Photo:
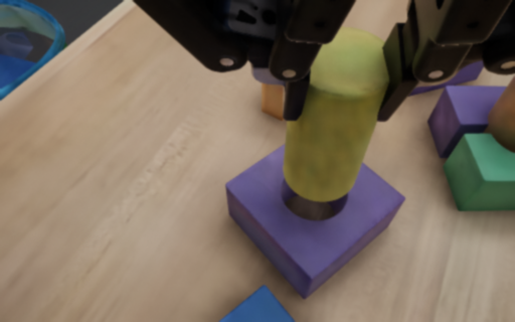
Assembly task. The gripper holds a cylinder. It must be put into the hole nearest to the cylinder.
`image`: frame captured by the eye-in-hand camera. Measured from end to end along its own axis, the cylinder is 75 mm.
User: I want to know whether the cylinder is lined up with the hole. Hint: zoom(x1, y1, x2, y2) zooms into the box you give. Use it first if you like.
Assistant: zoom(200, 20, 480, 300)
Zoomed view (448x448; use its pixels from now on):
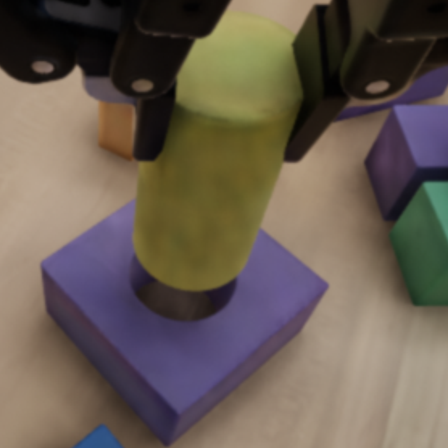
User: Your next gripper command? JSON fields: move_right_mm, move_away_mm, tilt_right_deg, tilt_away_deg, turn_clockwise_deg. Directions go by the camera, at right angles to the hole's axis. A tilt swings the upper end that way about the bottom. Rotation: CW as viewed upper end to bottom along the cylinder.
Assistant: {"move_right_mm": -0.4, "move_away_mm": 4.0, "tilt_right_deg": 0, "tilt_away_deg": 1, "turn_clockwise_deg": 0}
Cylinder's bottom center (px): (190, 240)
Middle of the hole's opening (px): (182, 273)
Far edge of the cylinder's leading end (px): (200, 195)
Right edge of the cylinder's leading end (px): (249, 253)
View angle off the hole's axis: 32°
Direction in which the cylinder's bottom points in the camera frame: [0.01, 0.57, 0.82]
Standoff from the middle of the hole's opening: 27 mm
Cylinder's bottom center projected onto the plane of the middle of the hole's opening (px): (181, 282)
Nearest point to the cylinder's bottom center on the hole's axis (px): (191, 230)
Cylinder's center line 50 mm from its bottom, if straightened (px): (215, 133)
